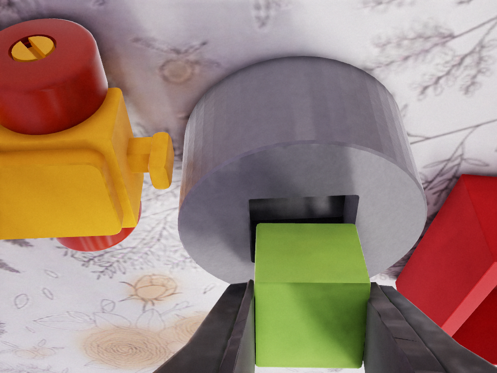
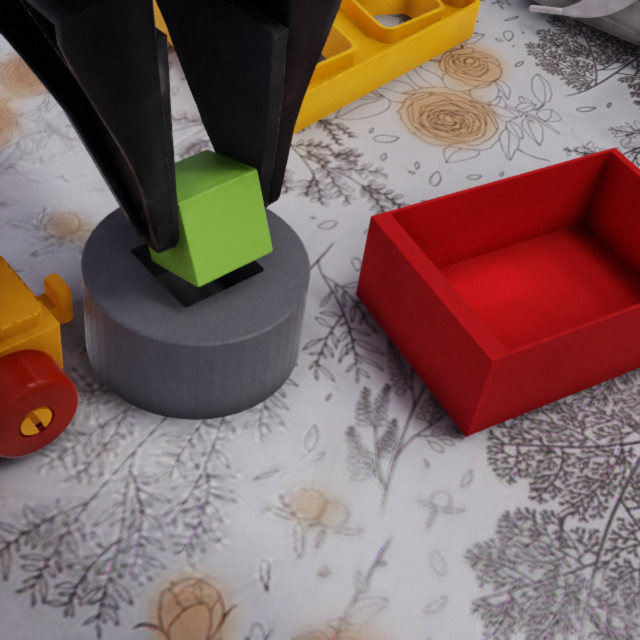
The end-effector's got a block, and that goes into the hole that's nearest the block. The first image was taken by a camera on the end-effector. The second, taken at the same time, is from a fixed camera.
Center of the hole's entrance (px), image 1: (301, 231)
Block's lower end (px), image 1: (304, 262)
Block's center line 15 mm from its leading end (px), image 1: (307, 299)
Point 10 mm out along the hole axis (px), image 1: (304, 263)
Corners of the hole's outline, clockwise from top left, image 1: (246, 199), (359, 194), (349, 259), (251, 262)
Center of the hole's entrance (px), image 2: (197, 260)
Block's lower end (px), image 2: (212, 257)
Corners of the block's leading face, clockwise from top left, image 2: (151, 261), (224, 227), (274, 252), (198, 289)
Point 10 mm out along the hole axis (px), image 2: (198, 233)
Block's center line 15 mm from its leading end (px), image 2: (201, 208)
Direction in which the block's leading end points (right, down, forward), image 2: [0.15, 0.85, 0.51]
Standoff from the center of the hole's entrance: 5.8 mm
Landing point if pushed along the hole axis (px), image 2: (211, 272)
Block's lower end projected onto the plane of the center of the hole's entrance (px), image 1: (302, 244)
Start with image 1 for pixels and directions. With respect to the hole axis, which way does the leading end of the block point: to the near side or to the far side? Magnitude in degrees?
21 degrees to the far side
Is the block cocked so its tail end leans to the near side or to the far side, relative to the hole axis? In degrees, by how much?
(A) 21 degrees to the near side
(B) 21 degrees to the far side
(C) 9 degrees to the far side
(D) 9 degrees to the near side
A
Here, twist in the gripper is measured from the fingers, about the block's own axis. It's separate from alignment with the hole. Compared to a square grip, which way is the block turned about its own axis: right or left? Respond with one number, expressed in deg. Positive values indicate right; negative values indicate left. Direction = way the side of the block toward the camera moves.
1
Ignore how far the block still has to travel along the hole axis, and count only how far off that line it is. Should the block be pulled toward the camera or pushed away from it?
pulled
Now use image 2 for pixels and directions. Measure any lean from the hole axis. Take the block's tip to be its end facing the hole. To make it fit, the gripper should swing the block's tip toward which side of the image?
Left
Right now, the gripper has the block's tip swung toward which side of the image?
Right
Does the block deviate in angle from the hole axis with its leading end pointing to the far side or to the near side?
Near side
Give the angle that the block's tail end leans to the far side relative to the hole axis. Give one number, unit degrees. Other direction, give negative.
16
